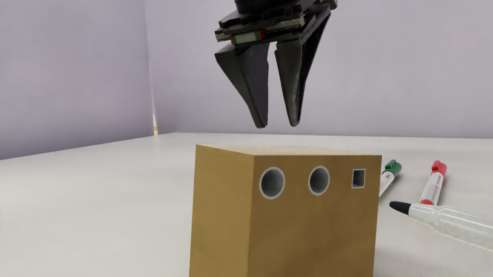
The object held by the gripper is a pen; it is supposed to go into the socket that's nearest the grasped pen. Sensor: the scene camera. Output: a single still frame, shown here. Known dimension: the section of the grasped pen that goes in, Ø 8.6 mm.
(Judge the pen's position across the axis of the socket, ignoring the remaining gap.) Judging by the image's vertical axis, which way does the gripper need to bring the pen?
Up
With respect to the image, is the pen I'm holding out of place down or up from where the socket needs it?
down
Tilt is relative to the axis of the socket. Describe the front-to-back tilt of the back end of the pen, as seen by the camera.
Leaning away from the camera
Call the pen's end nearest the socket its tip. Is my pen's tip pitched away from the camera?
No.
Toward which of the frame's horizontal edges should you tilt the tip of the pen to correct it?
Toward the bottom edge
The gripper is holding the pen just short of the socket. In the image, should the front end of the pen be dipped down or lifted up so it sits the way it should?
down
